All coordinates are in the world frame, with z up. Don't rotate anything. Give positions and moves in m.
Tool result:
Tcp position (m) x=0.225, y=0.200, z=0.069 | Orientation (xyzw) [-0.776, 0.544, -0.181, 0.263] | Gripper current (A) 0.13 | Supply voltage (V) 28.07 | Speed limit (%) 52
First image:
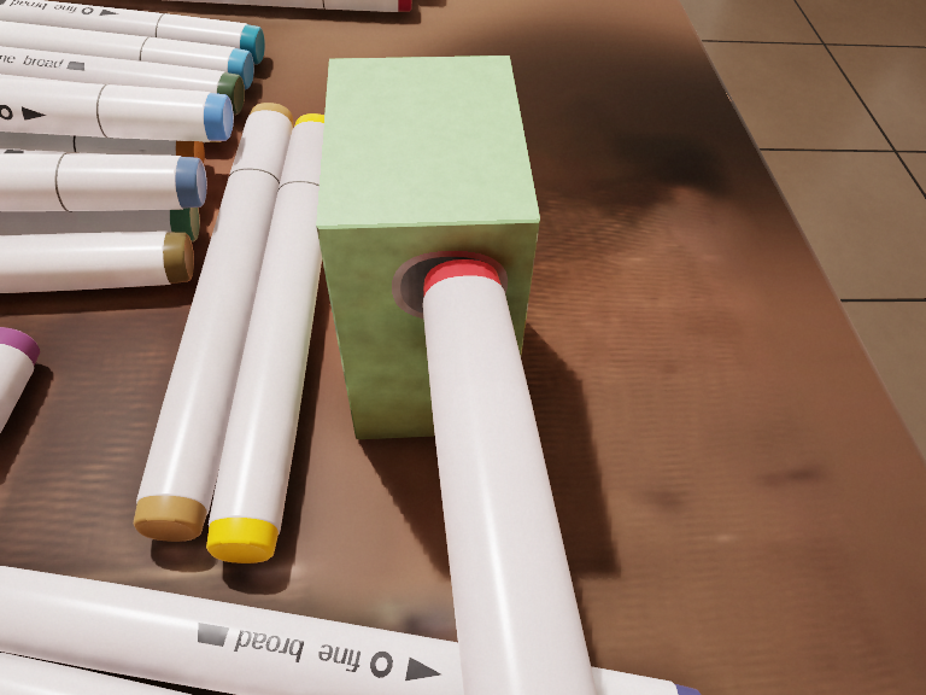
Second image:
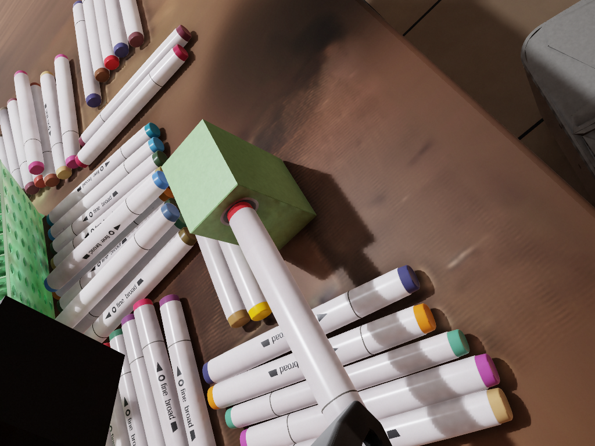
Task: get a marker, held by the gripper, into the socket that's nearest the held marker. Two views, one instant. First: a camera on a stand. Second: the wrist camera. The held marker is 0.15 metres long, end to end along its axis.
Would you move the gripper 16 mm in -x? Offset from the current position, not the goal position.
x=-0.016, y=0.000, z=0.000
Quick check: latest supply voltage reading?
28.07 V
